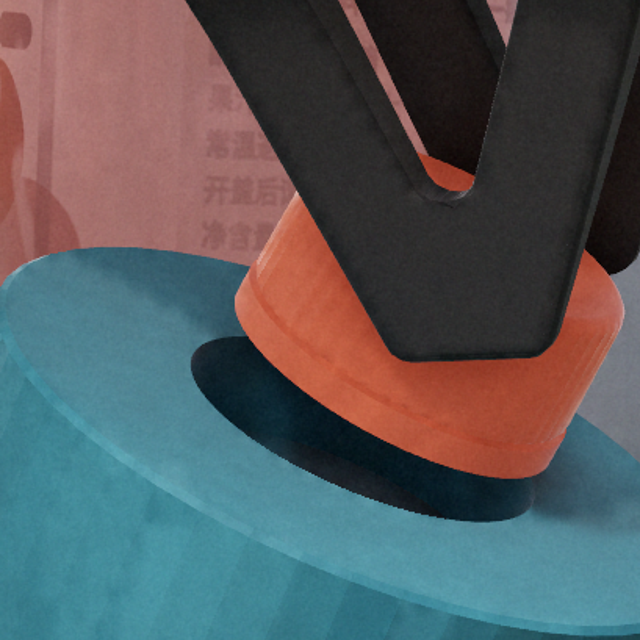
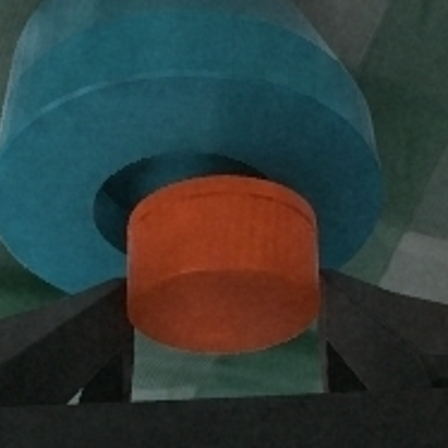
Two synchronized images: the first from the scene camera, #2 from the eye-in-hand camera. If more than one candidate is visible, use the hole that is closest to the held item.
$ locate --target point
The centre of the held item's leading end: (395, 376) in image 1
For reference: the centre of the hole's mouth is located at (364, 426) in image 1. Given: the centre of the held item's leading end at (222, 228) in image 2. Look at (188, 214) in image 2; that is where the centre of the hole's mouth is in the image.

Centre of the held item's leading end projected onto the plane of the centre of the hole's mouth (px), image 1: (380, 410)

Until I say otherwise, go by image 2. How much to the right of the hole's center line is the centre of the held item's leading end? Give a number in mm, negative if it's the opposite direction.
6.0

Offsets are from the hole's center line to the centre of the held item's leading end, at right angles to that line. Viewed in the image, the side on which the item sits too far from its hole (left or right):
Right
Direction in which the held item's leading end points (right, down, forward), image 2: [-0.05, -0.76, 0.64]

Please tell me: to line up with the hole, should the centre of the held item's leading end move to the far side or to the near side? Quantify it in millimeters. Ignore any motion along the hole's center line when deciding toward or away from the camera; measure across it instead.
Far side, 0.5 mm
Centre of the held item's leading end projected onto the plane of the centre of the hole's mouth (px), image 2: (222, 212)
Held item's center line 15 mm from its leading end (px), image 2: (224, 307)

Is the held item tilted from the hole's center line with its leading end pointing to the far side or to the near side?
Near side

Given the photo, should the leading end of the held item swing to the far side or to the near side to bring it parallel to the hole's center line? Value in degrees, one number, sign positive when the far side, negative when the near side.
5.2
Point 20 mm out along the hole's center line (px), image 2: (187, 313)
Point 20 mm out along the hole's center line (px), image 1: (448, 235)
